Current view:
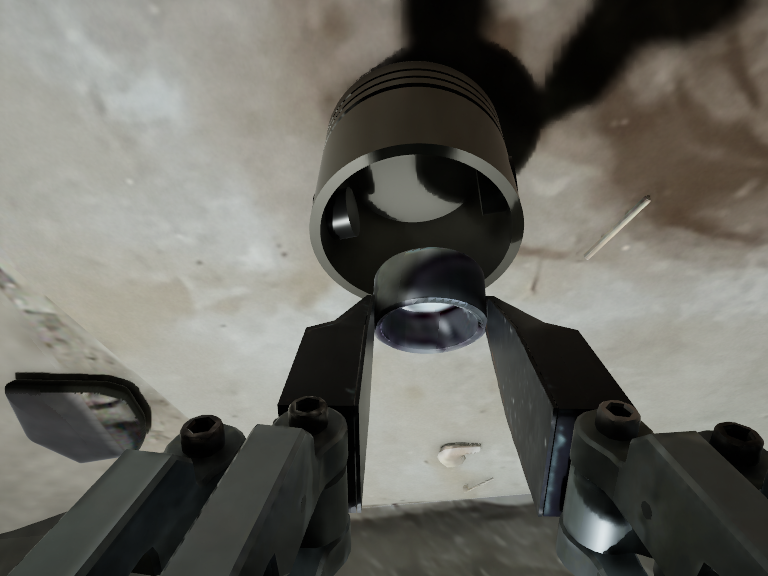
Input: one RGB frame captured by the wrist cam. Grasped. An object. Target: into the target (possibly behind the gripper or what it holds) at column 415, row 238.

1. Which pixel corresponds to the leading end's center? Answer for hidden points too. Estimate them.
(428, 279)
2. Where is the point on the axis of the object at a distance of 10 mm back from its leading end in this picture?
(429, 310)
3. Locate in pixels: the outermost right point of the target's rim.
(512, 233)
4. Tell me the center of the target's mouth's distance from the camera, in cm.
14.9 cm
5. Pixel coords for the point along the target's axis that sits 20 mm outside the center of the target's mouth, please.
(417, 288)
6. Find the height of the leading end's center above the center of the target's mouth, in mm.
14.1 mm
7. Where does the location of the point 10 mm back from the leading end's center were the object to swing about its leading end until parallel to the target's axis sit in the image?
(430, 306)
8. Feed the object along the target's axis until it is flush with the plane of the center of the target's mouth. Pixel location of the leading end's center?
(426, 244)
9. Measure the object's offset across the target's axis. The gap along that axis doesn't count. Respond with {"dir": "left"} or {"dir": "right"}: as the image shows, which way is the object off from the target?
{"dir": "right"}
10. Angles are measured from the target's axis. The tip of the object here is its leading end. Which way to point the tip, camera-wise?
Away from the camera.
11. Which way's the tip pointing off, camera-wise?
Toward the camera.
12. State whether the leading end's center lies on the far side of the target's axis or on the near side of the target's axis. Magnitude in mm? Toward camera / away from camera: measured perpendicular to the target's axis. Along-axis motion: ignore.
far side, 2.7 mm
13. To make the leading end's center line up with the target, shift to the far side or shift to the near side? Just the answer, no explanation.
near side
